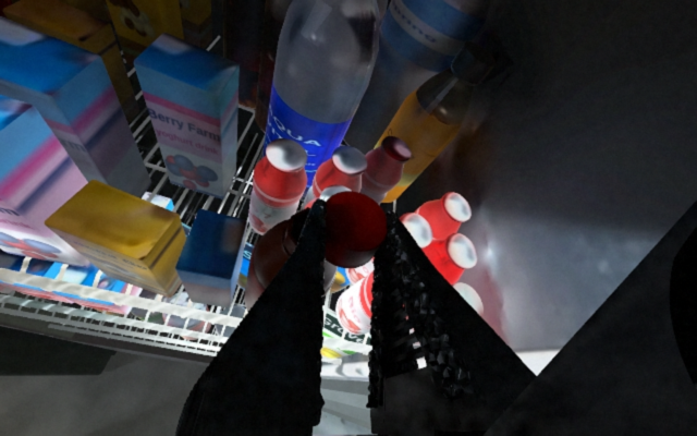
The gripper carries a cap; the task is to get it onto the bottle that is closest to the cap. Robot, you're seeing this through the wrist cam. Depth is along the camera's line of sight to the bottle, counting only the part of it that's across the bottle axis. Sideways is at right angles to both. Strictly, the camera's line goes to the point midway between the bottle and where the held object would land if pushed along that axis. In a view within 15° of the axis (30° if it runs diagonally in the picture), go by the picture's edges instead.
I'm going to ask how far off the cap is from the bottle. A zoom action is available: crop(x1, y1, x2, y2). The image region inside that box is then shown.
crop(270, 170, 420, 320)
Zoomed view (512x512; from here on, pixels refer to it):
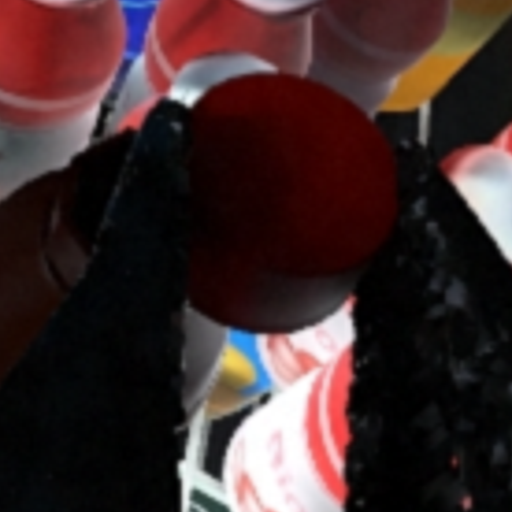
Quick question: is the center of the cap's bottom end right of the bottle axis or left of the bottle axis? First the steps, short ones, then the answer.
Lower end at [258, 225], bottle at [150, 204]
Gap along the axis ≈ 4.5 mm
Pushed straight on, it lands at [246, 239]
Its miss has a component of 98.6 px right
Scale that way ≈ 7.34 px/mm
Offset = 98.6 / 7.34 = 13.4 mm
So: right
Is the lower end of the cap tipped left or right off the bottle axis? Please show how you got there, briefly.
Lower end at [258, 225]
10 mm back along its center line: [279, 189]
If it were straight, that would be at [286, 192]
The difference has a component of 7.0 px left
At about 7.99 px/mm, that's 7.0 / 7.99 = 0.9 mm
Its top leans asin(0.9 / 10) = 5° that way, so its lower end points right
So: right
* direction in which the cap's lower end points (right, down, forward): [-0.28, 0.51, 0.81]
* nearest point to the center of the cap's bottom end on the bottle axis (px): [159, 189]
